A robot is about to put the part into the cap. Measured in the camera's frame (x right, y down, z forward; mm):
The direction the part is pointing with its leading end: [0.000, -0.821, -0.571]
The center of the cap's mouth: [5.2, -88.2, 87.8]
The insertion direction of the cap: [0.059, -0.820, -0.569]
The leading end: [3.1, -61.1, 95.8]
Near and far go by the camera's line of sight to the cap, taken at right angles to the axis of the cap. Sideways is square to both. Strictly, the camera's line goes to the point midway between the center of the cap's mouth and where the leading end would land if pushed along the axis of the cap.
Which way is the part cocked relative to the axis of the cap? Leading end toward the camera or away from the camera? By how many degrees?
Toward, 0.1 degrees
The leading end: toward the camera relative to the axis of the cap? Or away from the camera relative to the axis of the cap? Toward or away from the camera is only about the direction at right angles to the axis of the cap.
Toward
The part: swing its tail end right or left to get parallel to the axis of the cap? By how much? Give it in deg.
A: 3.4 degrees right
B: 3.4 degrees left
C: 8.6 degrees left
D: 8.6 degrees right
B
